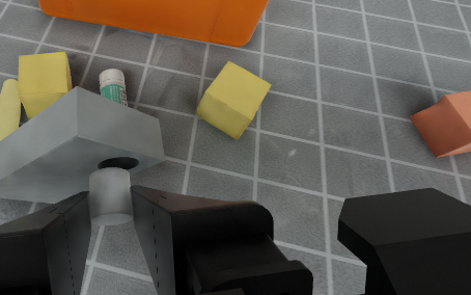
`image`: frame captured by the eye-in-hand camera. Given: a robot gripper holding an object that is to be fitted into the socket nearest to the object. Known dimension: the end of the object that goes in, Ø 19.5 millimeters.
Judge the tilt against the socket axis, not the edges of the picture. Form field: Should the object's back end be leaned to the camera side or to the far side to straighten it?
The back end should be leaned 5.7° to the far side.
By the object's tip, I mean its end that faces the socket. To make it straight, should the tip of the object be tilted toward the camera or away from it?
The tip should be tilted 5.7° toward the camera.
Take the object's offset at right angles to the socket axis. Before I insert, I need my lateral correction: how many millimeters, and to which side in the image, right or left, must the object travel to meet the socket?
5 mm, right
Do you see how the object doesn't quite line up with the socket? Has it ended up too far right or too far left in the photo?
It's ended up too far left.
